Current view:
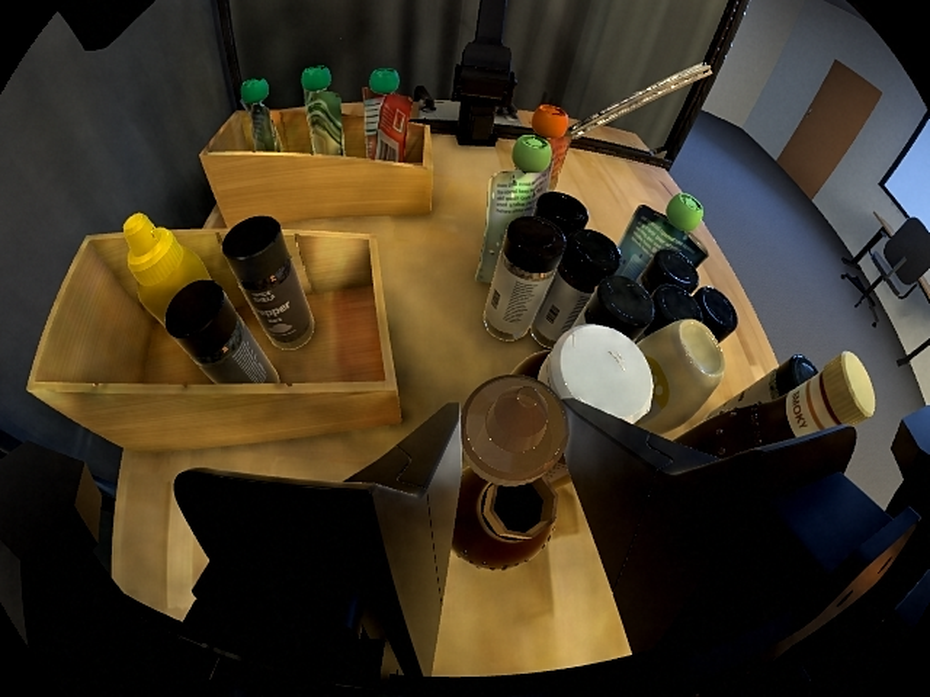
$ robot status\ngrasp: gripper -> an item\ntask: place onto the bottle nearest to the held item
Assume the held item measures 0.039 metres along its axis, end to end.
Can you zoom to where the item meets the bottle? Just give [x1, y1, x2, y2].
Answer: [370, 330, 610, 570]
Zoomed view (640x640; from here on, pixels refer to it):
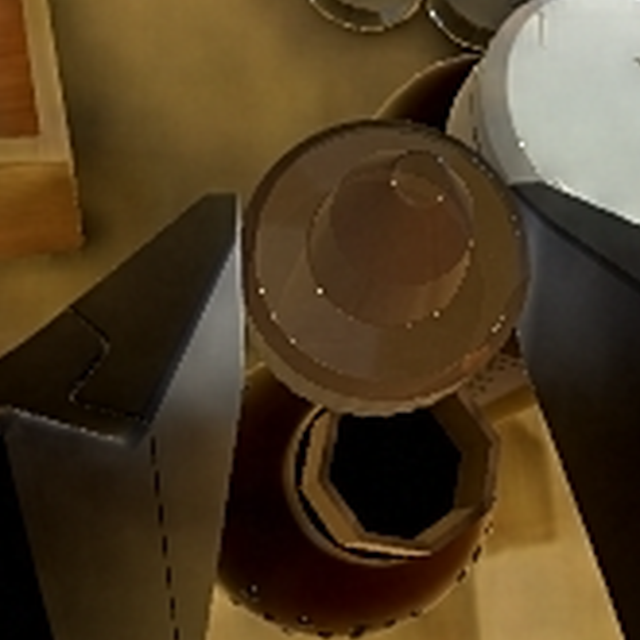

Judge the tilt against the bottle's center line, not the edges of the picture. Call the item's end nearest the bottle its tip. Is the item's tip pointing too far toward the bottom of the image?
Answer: No

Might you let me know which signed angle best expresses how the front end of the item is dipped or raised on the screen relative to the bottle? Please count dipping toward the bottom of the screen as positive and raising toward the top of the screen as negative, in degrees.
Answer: -4°

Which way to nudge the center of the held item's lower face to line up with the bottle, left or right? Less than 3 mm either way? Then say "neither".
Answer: right

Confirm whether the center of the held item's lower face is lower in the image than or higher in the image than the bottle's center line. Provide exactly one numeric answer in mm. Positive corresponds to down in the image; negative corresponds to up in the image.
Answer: -18.6

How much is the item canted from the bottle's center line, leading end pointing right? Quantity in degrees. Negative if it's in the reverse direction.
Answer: 8

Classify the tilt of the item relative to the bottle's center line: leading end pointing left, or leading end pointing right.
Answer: right

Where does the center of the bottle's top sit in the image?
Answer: [412, 460]

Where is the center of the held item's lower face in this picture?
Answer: [371, 287]

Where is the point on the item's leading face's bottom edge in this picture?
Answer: [376, 418]

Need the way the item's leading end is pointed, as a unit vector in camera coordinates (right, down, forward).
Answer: [0.02, 0.45, 0.89]

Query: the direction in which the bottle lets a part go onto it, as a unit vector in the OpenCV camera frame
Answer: [-0.12, 0.50, 0.86]

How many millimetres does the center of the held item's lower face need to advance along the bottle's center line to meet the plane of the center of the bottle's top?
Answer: 16.7 mm

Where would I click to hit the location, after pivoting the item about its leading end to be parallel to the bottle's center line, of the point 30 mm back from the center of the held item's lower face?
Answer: [448, 191]

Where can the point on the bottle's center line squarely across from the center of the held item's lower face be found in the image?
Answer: [452, 443]

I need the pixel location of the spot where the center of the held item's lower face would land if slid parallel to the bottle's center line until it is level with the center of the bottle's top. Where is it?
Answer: [342, 323]
